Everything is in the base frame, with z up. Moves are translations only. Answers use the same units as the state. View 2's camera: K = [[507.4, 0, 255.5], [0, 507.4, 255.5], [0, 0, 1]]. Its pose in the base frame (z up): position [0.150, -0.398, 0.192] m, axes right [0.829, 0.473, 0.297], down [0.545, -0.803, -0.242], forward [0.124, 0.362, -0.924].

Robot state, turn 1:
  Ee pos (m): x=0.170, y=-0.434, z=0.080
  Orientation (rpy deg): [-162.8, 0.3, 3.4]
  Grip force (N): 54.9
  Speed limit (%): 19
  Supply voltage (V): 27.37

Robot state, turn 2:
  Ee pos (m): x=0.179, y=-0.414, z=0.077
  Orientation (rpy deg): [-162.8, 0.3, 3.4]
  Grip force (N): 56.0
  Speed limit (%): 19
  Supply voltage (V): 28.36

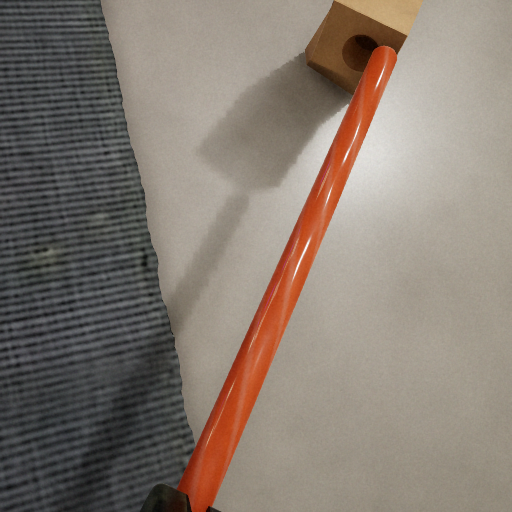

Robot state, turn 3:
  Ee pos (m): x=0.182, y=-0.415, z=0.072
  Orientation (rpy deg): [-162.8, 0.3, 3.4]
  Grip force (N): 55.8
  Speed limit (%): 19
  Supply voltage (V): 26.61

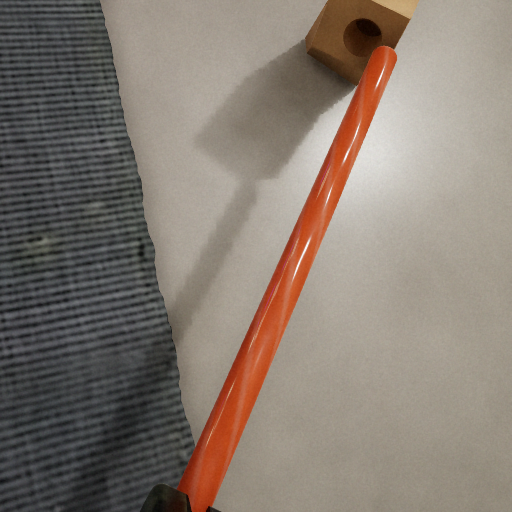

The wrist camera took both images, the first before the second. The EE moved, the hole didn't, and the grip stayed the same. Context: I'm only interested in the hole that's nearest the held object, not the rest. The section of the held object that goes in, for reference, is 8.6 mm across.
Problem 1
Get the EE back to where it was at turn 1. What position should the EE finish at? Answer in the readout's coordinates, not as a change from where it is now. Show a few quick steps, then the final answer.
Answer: Now at x=0.182, y=-0.415, z=0.072
Move by x=-0.012, y=-0.019, z=0.008
x: 0.182 - 0.012 = 0.170
y: -0.415 - 0.019 = -0.434
z: 0.072 + 0.008 = 0.080
=> x=0.170, y=-0.434, z=0.080
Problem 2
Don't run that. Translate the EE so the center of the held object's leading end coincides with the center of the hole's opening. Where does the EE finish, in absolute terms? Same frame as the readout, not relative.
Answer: x=0.173, y=-0.411, z=0.068
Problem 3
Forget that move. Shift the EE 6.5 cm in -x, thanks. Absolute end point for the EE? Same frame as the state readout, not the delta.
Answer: x=0.117, y=-0.415, z=0.072
